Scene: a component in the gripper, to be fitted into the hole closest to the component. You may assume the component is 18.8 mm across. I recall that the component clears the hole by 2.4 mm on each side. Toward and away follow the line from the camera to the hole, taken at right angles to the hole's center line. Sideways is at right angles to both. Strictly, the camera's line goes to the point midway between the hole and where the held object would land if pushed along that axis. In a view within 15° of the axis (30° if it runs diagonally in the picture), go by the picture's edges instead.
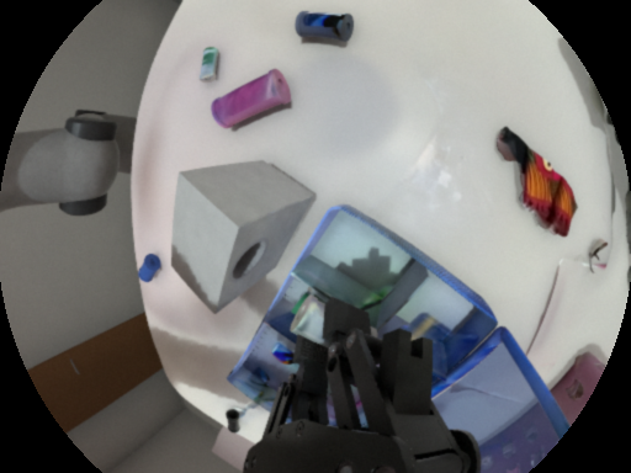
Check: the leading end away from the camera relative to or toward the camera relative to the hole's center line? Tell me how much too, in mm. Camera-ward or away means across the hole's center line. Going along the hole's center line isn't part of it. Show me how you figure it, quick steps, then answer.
Leading end at (300, 312), hole at (249, 260)
Gap along the axis ≈ 35.2 mm
Pushed straight in, it lands at (242, 263)
Its miss has a component of 3.4 px toward the camera
Scale that way ≈ 0.69 px/mm
Offset = 3.4 / 0.69 = 4.9 mm
So: toward, 4.9 mm
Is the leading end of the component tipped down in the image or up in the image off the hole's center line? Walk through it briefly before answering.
Leading end at (300, 312)
10 mm back along its center line: (320, 323)
If it were straight, that would be at (318, 326)
The difference has a component of 3.7 px up in the image
At about 2.22 px/mm, that's 3.7 / 2.22 = 1.7 mm
Its tail end leans asin(1.7 / 10) = 10° that way, so its leading end points down in the image
So: down
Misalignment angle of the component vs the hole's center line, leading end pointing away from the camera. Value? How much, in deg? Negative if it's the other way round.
-11
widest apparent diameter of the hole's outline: 48 px
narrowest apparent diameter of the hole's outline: 16 px
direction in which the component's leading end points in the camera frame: [-0.85, -0.52, -0.06]
